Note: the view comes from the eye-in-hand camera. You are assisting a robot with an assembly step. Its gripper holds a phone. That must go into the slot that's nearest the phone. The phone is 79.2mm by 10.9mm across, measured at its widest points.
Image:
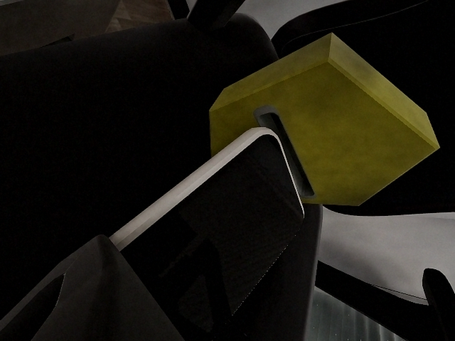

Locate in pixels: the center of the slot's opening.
x=290, y=163

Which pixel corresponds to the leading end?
x=287, y=176

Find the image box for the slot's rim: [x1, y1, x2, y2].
[259, 112, 313, 195]

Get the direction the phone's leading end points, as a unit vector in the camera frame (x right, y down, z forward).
[0.72, -0.61, 0.33]

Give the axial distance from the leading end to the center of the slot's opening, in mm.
10.7 mm

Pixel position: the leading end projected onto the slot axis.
x=287, y=176

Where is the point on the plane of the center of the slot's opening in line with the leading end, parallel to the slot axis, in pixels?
x=290, y=163

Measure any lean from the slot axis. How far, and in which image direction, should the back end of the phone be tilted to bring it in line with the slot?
25° to the right

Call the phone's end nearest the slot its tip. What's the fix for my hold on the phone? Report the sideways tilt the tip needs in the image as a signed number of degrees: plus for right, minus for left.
-25°
